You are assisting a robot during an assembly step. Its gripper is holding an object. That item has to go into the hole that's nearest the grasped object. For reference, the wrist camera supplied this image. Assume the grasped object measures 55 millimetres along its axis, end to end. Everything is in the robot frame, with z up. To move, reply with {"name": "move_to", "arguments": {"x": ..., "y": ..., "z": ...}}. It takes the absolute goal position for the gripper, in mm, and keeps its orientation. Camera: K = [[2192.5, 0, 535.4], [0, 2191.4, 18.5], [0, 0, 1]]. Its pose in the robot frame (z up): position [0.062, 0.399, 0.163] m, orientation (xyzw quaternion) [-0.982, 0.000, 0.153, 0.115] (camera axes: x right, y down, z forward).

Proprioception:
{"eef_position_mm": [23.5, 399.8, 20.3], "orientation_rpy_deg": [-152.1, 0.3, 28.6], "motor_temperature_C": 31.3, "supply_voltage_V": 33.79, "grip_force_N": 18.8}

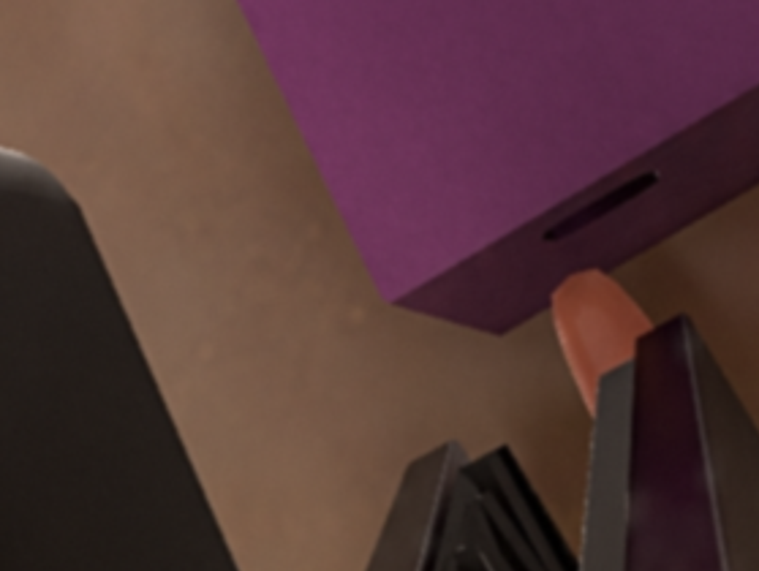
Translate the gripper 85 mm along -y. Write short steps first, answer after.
Now at [23.5, 399.8, 20.3]
Move by [0.0, -85.0, 0.0]
x: 23.5 + 0.0 = 23.5
y: 399.8 - 85.0 = 314.8
z: 20.3 + 0.0 = 20.3
So: {"name": "move_to", "arguments": {"x": 23.5, "y": 314.8, "z": 20.3}}

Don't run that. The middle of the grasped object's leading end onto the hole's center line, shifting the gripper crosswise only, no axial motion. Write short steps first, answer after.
Now at [23.5, 399.8, 20.3]
Move by [4.3, 2.4, 5.1]
x: 23.5 + 4.3 = 27.8
y: 399.8 + 2.4 = 402.2
z: 20.3 + 5.1 = 25.4
So: {"name": "move_to", "arguments": {"x": 27.8, "y": 402.2, "z": 25.4}}
